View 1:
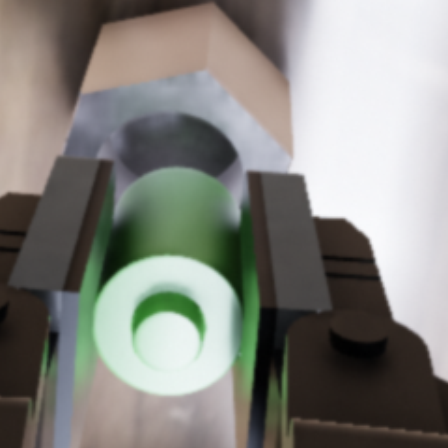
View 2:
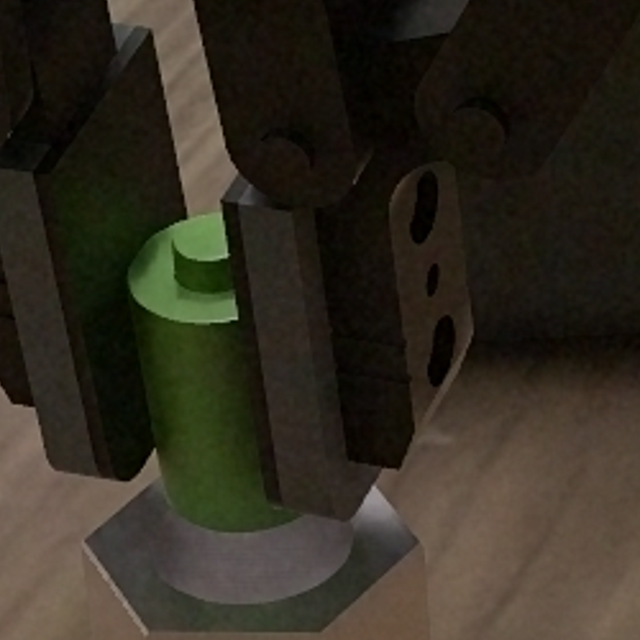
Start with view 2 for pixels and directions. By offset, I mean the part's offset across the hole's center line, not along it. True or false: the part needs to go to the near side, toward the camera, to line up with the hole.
True

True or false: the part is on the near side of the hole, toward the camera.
False

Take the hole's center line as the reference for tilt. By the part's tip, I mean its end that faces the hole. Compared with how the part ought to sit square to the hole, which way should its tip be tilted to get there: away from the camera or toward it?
Toward it

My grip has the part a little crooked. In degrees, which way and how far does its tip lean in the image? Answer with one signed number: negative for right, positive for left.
-2.6°

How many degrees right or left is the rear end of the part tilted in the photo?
2.6° left.

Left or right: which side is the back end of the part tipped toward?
Left
